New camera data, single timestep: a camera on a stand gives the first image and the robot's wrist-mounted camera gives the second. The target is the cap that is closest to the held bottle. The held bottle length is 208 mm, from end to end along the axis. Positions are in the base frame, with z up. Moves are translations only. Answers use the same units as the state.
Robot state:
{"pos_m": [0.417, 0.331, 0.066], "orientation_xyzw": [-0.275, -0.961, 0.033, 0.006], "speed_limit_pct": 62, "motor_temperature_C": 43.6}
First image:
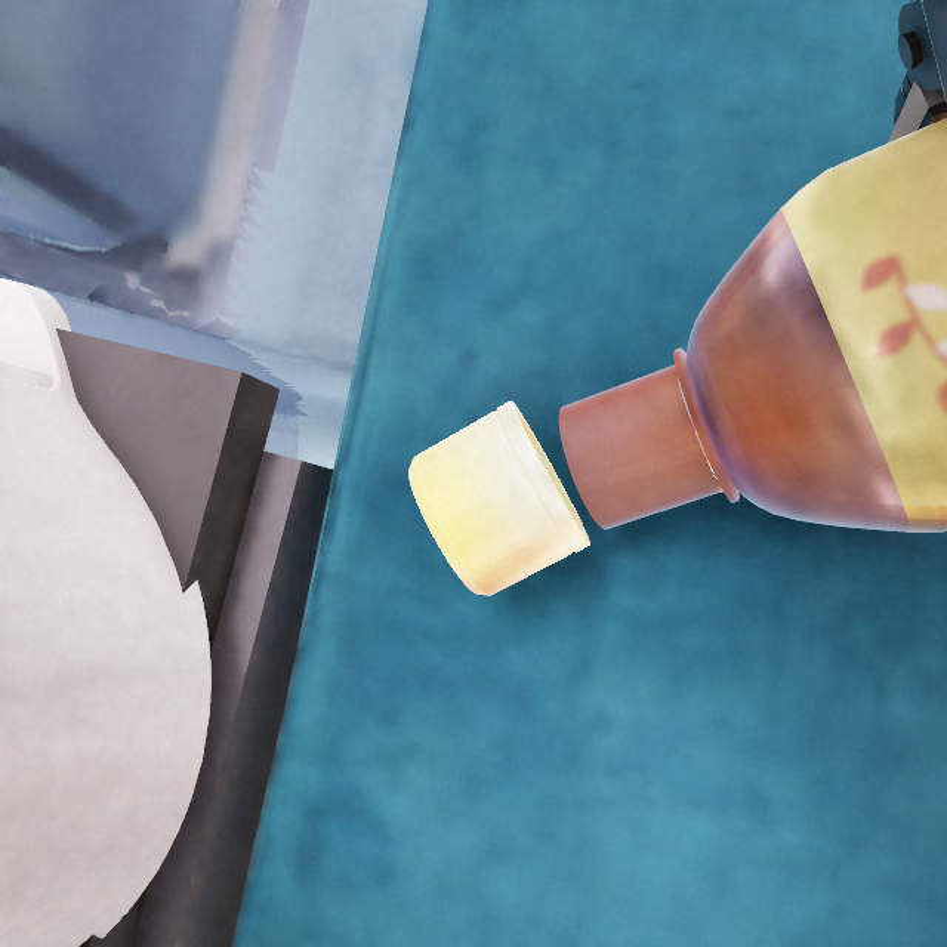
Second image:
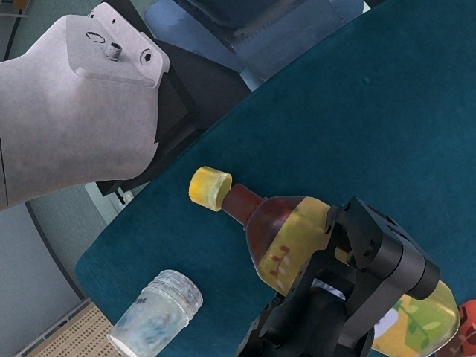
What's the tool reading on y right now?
0.331 m
